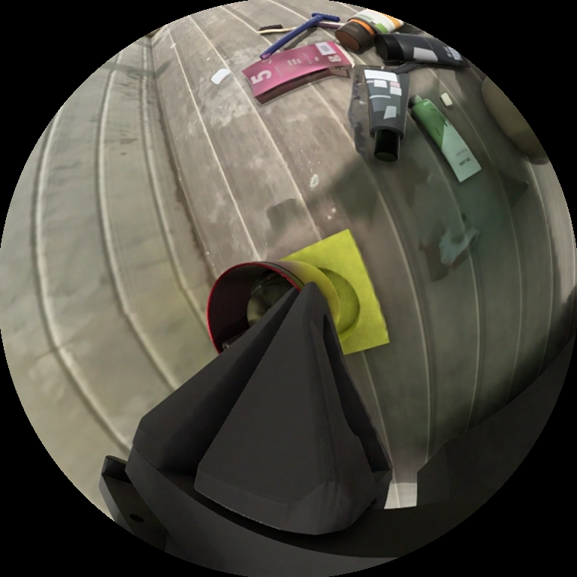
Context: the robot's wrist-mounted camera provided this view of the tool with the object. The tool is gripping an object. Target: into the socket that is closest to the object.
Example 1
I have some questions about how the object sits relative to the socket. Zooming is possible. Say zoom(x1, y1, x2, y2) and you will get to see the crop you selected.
zoom(200, 180, 390, 370)
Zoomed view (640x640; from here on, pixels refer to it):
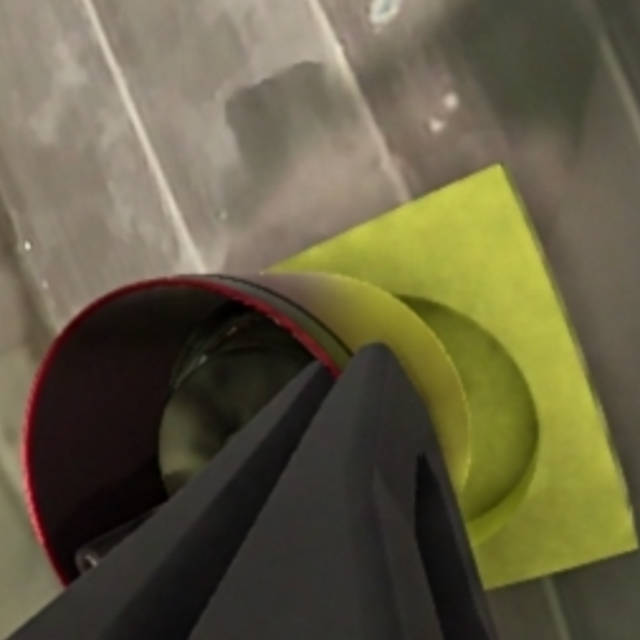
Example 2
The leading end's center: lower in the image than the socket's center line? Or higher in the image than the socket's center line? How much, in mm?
Higher, 7.9 mm
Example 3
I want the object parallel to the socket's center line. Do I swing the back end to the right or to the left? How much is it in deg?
Right, 4°
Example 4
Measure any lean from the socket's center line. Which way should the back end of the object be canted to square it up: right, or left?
It should be canted right.
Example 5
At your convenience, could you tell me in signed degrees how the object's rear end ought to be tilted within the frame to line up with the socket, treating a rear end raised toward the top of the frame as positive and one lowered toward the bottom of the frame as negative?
-8°
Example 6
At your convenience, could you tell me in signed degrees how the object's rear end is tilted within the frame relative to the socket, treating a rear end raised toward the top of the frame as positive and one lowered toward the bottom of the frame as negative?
+8°
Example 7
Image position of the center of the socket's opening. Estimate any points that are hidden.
(394, 437)
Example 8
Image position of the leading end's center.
(315, 432)
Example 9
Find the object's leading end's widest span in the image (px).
312 px
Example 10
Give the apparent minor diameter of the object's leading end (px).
279 px
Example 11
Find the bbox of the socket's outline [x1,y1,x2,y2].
[260, 294, 538, 561]
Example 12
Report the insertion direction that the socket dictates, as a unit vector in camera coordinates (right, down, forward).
[0.35, -0.28, 0.90]
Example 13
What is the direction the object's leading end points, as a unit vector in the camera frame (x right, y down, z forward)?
[0.41, -0.13, 0.90]
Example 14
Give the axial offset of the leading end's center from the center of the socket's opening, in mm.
20.6 mm
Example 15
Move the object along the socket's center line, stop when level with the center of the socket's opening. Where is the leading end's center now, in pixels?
(343, 400)
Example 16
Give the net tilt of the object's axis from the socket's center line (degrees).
9°
